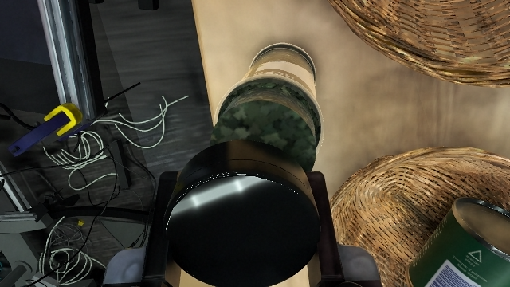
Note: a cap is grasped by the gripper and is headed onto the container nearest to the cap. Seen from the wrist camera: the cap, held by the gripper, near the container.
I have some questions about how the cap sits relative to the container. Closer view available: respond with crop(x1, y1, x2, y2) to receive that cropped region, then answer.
crop(150, 20, 380, 250)
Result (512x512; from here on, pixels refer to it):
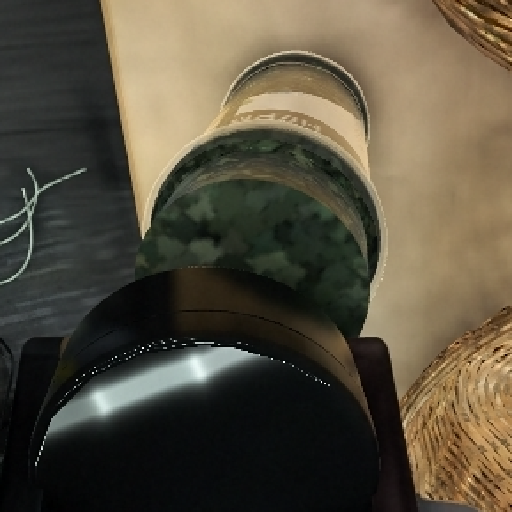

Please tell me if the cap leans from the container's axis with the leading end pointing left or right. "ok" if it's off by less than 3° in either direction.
left

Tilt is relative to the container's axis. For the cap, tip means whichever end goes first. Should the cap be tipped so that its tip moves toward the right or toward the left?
Its tip should move toward the right.

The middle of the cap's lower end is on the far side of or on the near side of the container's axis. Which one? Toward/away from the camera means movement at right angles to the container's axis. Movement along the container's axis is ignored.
far side

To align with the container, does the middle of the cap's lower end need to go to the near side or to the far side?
near side
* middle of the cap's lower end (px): (208, 399)
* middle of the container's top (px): (249, 292)
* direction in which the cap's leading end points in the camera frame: [-0.01, -0.45, 0.90]
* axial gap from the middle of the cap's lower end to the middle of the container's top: 13.5 mm
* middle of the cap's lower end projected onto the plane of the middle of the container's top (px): (221, 355)
